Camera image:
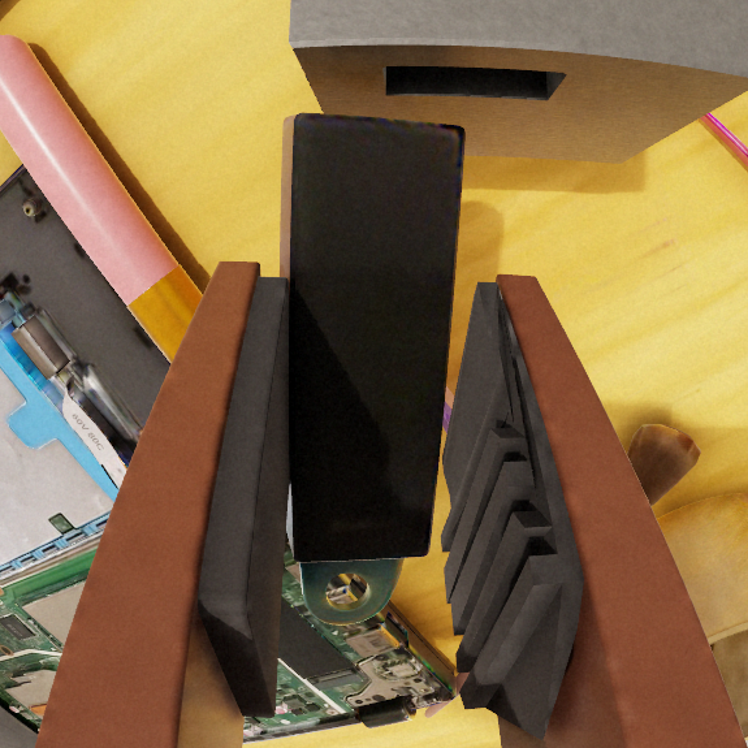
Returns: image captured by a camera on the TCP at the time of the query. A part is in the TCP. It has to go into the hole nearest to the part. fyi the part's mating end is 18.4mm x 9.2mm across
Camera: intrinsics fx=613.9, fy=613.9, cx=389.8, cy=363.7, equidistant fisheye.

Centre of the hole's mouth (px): (472, 83)
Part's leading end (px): (373, 117)
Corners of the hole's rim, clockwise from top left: (382, 66), (568, 73), (547, 100), (385, 95)
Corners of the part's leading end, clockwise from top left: (283, 114), (295, 111), (468, 124), (436, 124)
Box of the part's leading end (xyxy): [283, 111, 468, 124]
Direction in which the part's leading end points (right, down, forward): [0.07, -0.93, -0.35]
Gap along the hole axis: 4 mm
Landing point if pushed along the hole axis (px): (373, 80)

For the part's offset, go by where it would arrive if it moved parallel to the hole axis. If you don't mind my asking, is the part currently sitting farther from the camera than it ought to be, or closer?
closer

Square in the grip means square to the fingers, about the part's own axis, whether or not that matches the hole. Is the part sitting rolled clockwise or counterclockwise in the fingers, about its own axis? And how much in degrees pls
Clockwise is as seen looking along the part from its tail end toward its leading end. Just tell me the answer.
Clockwise, 13°

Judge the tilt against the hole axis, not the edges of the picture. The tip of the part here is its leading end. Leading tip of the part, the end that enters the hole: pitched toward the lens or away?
Toward the lens

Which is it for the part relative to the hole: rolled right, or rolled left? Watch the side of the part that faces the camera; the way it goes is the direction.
Right

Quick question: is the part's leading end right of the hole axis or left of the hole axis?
Left

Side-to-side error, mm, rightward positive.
-11 mm
